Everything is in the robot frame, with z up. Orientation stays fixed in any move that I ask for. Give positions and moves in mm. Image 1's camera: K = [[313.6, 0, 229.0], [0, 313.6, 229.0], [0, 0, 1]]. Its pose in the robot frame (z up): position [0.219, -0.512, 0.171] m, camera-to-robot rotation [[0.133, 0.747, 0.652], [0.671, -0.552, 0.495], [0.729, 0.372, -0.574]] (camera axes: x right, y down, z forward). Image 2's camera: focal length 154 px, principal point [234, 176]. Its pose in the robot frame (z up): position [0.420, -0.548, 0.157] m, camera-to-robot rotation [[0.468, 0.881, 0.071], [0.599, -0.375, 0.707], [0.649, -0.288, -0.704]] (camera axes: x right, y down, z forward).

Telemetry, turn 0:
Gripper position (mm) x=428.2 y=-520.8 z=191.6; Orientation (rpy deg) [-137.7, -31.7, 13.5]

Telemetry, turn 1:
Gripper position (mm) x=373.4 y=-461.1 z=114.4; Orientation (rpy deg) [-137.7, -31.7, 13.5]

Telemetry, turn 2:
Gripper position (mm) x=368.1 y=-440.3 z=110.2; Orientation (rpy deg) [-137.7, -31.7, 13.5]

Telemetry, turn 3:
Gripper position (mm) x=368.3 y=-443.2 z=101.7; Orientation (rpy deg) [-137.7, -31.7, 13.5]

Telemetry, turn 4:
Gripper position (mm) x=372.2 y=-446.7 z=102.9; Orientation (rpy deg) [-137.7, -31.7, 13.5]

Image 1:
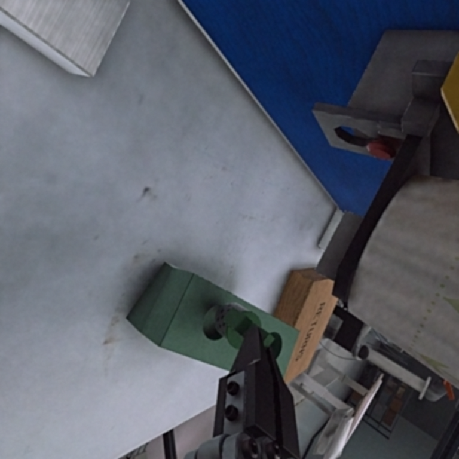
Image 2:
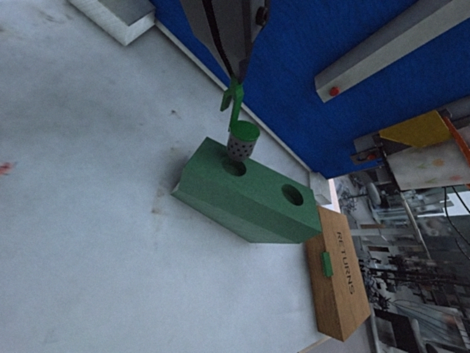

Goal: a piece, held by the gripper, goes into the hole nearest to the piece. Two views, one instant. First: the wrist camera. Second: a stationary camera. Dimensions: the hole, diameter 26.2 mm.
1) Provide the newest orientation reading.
[-137.7, -31.7, 13.5]
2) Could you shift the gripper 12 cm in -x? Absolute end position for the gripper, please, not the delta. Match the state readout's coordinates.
x=252.2 y=-446.7 z=102.9
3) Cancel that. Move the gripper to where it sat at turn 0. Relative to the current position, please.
x=56.0 y=-74.1 z=88.7
